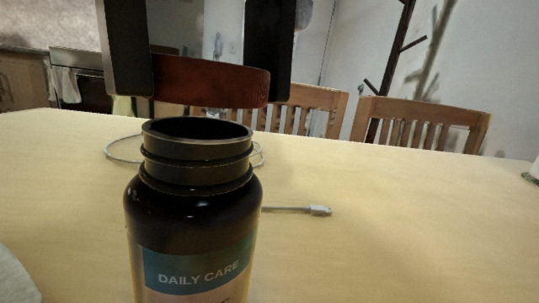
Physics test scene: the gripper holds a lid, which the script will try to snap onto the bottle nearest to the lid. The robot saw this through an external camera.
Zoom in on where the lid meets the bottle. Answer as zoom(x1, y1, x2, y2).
zoom(120, 0, 310, 190)
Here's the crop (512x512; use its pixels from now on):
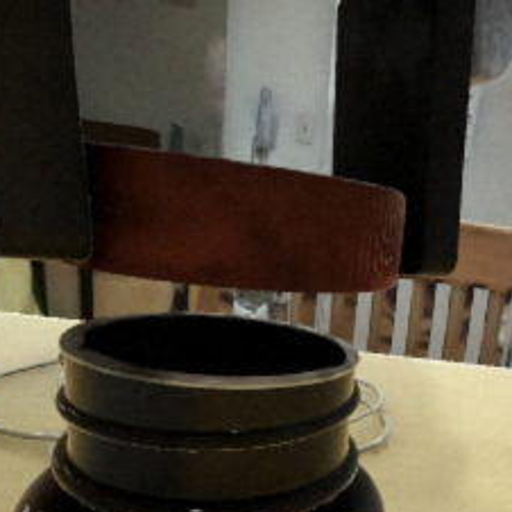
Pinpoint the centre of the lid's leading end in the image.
(234, 263)
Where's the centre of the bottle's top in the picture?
(221, 339)
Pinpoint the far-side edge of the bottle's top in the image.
(223, 312)
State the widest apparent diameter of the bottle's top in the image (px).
302 px
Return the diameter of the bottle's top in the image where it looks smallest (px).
69 px
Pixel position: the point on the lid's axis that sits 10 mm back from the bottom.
(236, 177)
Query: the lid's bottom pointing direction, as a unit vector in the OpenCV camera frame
[-0.13, 0.94, 0.32]
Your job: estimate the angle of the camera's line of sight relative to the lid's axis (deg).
84 degrees
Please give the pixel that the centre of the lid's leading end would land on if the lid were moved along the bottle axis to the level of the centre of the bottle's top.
(231, 335)
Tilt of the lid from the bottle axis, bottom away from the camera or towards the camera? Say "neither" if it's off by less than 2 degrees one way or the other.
neither
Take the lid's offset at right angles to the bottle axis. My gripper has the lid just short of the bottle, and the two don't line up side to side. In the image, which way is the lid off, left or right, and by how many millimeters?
Right, 1.2 mm
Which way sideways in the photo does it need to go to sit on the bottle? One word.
left
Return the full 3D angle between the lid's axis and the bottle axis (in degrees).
0 degrees
